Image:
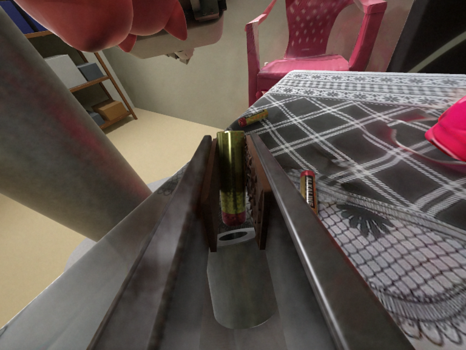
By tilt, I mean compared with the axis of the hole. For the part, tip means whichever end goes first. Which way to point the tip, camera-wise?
Toward the camera.

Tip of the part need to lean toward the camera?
Yes

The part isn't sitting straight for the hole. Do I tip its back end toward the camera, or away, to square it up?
Away

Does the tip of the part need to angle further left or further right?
Further right

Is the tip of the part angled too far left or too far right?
Too far left

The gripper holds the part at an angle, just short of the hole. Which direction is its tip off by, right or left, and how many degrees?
Left, 8 degrees

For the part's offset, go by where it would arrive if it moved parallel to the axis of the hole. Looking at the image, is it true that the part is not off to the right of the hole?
No
